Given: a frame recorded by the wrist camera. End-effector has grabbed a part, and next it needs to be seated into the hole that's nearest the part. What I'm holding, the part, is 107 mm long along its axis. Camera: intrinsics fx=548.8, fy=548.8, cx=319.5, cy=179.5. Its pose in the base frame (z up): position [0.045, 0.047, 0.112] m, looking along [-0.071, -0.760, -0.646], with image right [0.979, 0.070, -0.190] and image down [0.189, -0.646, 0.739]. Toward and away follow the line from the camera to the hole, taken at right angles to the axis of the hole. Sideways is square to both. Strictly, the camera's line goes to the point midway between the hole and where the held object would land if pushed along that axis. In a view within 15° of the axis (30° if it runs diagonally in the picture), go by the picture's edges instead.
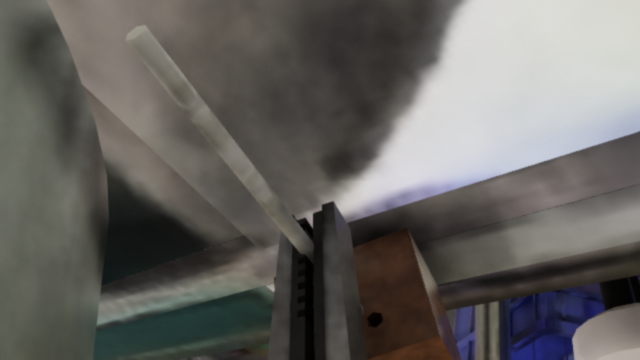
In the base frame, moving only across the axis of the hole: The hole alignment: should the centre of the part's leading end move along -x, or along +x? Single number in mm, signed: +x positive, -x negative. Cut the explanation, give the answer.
5

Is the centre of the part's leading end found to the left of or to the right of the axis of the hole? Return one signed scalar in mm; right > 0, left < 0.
-3

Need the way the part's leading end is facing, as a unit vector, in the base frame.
[0.47, -0.88, -0.05]

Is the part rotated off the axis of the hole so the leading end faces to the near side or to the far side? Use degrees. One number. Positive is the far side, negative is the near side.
3

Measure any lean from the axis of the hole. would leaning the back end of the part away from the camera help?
yes

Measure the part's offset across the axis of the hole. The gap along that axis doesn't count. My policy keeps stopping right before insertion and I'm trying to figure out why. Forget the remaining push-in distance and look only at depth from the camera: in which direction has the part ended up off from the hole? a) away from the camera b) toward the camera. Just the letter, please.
a

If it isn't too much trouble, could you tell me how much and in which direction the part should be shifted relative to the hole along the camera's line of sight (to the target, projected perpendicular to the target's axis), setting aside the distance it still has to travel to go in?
6 mm toward the camera

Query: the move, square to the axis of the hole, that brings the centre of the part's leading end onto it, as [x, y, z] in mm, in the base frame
[5.1, 2.8, 2.7]

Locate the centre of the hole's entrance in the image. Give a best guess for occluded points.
[374, 319]

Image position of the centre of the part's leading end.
[357, 312]

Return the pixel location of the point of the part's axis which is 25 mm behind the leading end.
[324, 270]

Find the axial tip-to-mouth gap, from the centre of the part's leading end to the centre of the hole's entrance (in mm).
0

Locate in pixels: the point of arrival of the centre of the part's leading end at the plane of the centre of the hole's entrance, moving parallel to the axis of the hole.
[358, 312]
